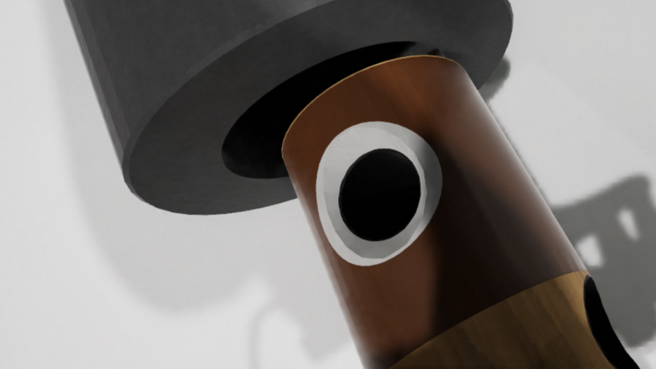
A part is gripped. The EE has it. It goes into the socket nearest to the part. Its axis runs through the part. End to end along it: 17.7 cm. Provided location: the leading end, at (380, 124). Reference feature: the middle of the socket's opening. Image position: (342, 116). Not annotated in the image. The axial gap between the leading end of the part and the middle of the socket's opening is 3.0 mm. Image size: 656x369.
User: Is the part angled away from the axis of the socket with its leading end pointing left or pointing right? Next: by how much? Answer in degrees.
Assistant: Right, 1°
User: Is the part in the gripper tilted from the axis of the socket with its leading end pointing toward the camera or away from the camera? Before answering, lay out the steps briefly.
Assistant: If it were straight, the part would be seen about 69° from end-on
It's seen about 61° from end-on
Its rear end leans 69 - 61 = 8° toward the camera, so its leading end points away from the camera
Answer: Away
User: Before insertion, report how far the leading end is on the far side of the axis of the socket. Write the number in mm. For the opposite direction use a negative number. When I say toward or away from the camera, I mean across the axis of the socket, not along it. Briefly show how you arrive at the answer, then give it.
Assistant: Leading end at (380, 124), socket at (342, 116)
Gap along the axis ≈ 3.0 mm
Pushed straight in, it lands at (372, 107)
Its miss has a component of 5.4 px away from the camera
Scale that way ≈ 2.61 px/mm
Offset = 5.4 / 2.61 = 2.1 mm
Answer: 2.1
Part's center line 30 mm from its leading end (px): (472, 310)
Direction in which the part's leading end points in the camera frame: [-0.43, -0.78, 0.45]
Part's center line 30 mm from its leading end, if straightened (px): (478, 310)
